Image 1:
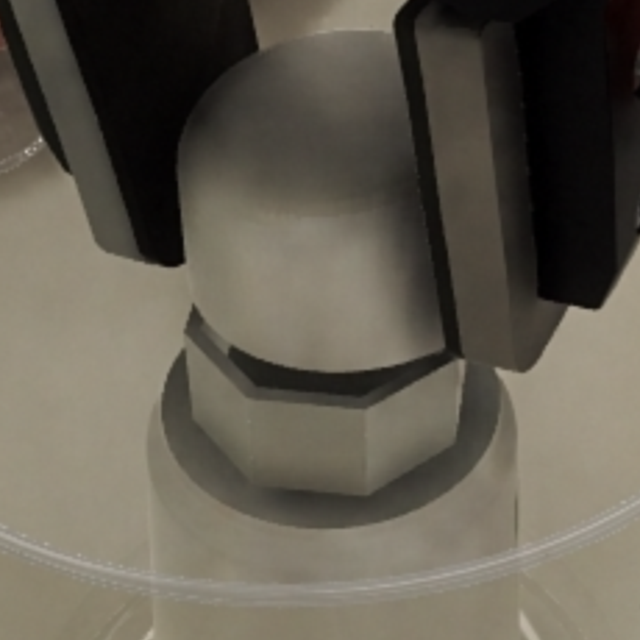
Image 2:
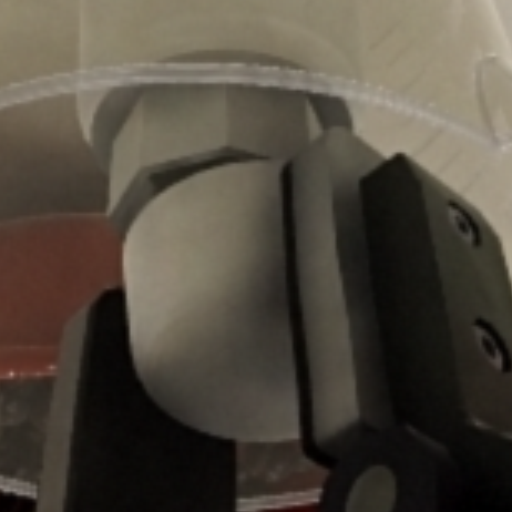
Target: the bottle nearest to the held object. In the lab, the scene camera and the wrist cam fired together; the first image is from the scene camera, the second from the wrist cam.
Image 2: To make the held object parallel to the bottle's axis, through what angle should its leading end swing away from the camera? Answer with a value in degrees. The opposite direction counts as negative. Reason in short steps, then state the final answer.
If it were straight, the held object would be seen about 56° from end-on
It's seen about 49° from end-on
Its back end leans 56 - 49 = 7° nearer to the camera, so its leading end points further from the camera
Final answer: -7
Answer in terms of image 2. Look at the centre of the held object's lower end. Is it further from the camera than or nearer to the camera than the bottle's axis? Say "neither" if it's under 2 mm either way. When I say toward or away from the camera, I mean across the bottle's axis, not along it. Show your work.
Image 2: leading end at (262, 260), bottle at (223, 220)
Image 1: leading end at (360, 242), bottle at (329, 305)
Let g be the gap along the axis, d the offset away from image 2's camera, and s the offset to the right in image 2
s ≈ 4.4 mm
In image 2 it looks 4.7 mm out along the axis: 0.81 g + 0.59 d - 0.01 s = 4.7
In image 1 it looks 3.0 mm across the axis (right is positive): 0.96 d - 0.27 s = 3.0
Solving: g = 2.7 mm, d = 4.4 mm
Final answer: Further
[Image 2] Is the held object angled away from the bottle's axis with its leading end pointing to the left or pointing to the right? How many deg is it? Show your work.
Leading end at (262, 260)
10 mm back along its center line: (266, 331)
If it were straight, that would be at (265, 337)
The difference has a component of 1.2 px to the right
At about 9.15 px/mm, that's 1.2 / 9.15 = 0.1 mm
Its back end leans asin(0.1 / 10) = 1° that way, so its leading end points to the left
Final answer: Left, 1°
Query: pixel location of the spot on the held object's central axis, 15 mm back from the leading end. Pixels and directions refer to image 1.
(338, 115)
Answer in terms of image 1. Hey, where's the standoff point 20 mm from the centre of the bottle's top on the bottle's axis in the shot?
(325, 129)
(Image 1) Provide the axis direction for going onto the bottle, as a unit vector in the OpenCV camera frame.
[-0.05, 0.77, 0.63]
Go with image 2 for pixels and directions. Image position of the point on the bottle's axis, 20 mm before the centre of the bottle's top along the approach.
(225, 380)
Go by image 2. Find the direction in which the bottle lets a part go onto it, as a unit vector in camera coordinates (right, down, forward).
[-0.03, -0.70, 0.71]
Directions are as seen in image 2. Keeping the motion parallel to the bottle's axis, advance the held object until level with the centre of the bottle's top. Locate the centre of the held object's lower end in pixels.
(261, 241)
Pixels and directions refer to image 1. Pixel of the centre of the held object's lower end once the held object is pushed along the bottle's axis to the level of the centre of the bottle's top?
(360, 264)
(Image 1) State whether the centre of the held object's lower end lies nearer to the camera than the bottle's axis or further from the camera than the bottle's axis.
Further
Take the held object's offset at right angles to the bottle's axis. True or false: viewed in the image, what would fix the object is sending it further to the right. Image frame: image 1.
False
